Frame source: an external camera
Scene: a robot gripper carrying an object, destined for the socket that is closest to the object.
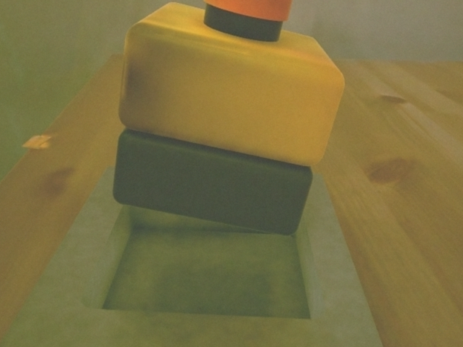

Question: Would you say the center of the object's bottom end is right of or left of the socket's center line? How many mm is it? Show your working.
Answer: Leading end at (210, 182), socket at (209, 241)
Gap along the axis ≈ 7.1 mm
Pushed straight in, it lands at (210, 197)
Its miss has a component of 0.3 px right
Scale that way ≈ 2.42 px/mm
Offset = 0.3 / 2.42 = 0.1 mm
Answer: Right, 0.1 mm
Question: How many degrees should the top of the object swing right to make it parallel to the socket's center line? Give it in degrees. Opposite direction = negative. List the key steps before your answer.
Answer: Leading end at (210, 182)
50 mm back along its center line: (232, 71)
If it were straight, that would be at (212, 69)
The difference has a component of 20.4 px right
At about 2.53 px/mm, that's 20.4 / 2.53 = 8.1 mm
Its top leans asin(8.1 / 50) = 9° that way, so its leading end points left
Answer: -9
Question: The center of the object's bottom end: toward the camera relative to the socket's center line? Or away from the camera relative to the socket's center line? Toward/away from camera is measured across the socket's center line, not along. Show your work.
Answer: Leading end at (210, 182), socket at (209, 241)
Gap along the axis ≈ 7.1 mm
Pushed straight in, it lands at (210, 197)
Its miss has a component of 44.5 px away from the camera
Scale that way ≈ 1.26 px/mm
Offset = 44.5 / 1.26 = 35.3 mm
Answer: Away
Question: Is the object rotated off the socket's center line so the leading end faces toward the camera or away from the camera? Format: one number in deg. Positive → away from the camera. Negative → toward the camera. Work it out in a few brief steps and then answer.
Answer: If it were straight, the object would be seen about 63° from end-on
It's seen about 65° from end-on
Its top leans 65 - 63 = 2° away from the camera, so its leading end points toward the camera
Answer: -2
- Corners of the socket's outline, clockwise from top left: (130, 189), (299, 196), (328, 319), (75, 308)
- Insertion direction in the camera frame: [-0.03, 0.90, 0.45]
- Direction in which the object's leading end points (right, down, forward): [-0.19, 0.89, 0.41]
